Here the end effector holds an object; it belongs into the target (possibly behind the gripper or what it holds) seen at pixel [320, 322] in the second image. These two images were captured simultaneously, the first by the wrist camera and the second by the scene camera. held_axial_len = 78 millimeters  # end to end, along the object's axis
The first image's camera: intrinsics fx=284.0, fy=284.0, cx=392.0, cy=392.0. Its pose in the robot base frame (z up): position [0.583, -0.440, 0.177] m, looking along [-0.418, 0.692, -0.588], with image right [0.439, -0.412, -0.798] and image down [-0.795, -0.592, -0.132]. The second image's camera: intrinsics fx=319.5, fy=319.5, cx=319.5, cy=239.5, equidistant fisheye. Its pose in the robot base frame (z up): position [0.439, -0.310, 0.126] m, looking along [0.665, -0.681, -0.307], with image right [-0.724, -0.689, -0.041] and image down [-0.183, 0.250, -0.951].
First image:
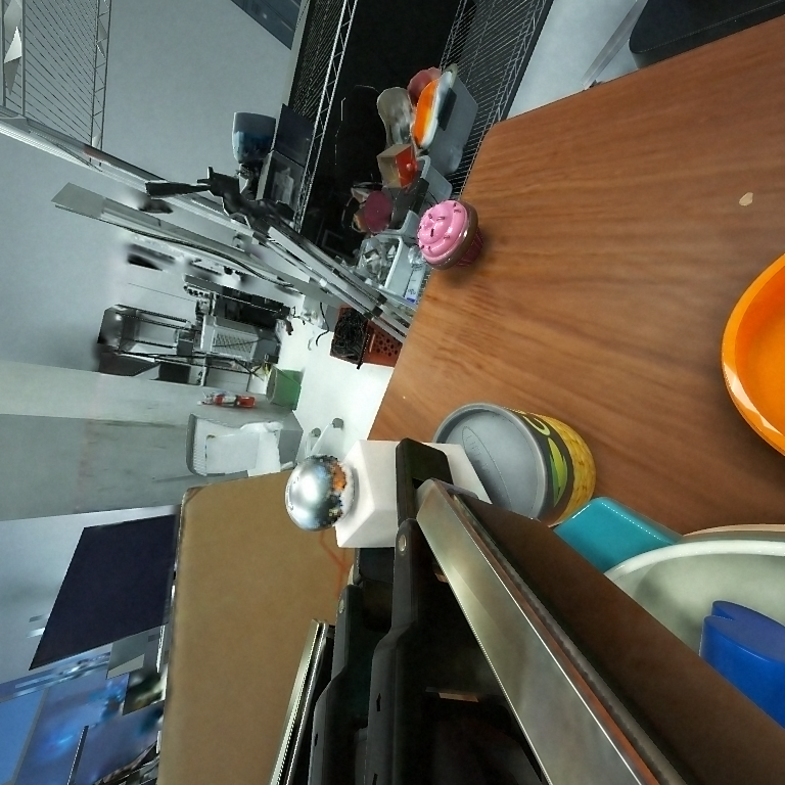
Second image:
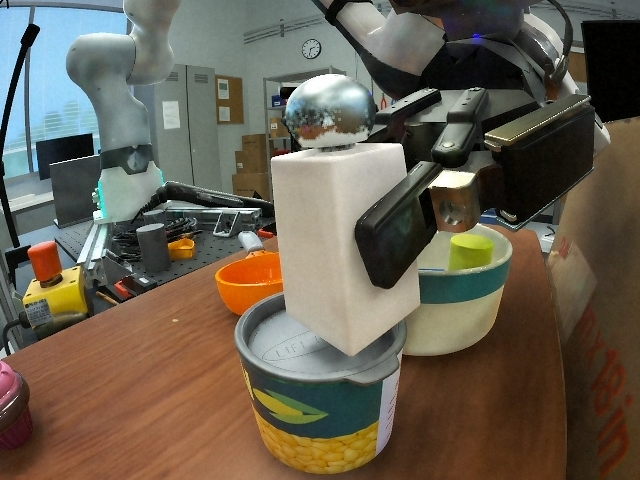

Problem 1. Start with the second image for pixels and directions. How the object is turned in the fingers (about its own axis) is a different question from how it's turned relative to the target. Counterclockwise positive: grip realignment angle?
+3°
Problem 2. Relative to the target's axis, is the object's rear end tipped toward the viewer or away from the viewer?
Toward
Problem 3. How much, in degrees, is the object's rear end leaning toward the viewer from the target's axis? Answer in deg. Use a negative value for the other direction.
+4
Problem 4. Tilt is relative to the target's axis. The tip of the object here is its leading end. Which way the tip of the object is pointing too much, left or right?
It points too much to the right.
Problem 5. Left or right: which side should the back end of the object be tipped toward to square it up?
Right
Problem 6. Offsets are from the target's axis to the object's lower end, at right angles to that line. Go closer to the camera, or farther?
Farther.
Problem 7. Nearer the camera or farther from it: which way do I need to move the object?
Farther from it.
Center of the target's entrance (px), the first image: (475, 470)
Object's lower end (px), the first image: (454, 495)
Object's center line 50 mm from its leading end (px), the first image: (361, 492)
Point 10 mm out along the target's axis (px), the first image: (461, 470)
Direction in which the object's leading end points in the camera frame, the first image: [0.83, 0.21, 0.52]
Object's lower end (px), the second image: (353, 311)
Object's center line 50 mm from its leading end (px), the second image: (338, 170)
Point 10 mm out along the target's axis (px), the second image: (319, 299)
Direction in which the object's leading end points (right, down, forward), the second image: [0.13, 0.92, 0.37]
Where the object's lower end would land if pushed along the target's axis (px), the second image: (352, 330)
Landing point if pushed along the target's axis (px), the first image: (465, 494)
